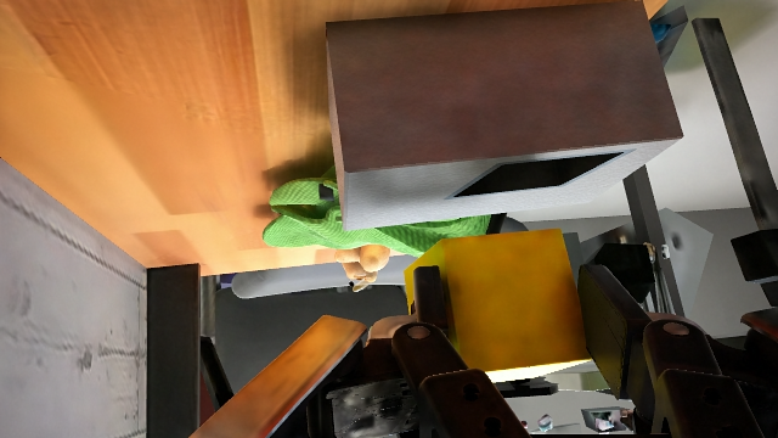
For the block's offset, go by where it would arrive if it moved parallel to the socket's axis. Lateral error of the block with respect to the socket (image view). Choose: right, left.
Left
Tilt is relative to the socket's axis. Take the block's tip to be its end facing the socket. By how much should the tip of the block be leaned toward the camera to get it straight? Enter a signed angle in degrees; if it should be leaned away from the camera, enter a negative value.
9°
